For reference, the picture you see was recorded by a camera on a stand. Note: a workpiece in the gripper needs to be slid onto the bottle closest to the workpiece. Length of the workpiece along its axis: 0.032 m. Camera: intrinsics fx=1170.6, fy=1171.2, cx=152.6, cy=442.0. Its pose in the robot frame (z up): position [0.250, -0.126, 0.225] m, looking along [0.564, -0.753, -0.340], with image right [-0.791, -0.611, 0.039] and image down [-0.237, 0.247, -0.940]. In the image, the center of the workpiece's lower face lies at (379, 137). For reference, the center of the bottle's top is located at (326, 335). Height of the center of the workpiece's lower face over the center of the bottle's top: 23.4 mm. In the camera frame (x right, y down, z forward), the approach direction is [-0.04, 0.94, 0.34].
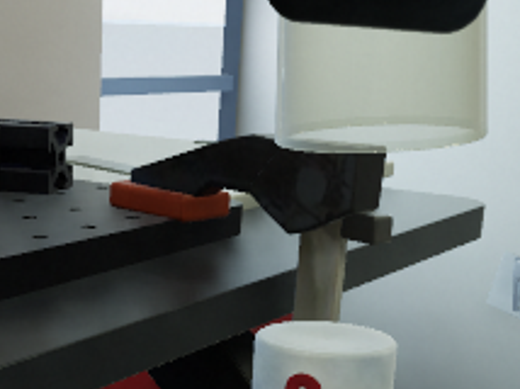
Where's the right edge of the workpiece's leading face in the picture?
(487, 133)
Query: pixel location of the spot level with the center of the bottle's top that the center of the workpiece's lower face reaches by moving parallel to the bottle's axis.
(359, 331)
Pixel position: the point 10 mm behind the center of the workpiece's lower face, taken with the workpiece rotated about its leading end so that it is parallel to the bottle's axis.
(388, 48)
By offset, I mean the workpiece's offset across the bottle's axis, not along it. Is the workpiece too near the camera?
No
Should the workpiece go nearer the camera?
Yes
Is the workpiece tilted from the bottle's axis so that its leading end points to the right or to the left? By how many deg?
Right, 5°
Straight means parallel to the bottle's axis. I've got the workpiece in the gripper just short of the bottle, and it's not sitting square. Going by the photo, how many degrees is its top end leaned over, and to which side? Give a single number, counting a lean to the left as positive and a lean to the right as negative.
5°
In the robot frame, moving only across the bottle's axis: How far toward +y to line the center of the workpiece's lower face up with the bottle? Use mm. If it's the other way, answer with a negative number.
+4.7
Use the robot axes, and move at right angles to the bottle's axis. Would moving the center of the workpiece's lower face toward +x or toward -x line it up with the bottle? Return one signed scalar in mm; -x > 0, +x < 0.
-2.0
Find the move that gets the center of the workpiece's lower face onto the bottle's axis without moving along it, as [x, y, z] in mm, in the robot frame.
[2.0, 4.7, 0.0]
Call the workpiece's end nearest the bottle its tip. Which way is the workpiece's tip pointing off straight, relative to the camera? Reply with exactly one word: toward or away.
away
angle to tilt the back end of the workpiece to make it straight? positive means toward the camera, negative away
-3°
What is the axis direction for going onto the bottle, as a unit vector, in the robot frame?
[0.00, 0.00, -1.00]
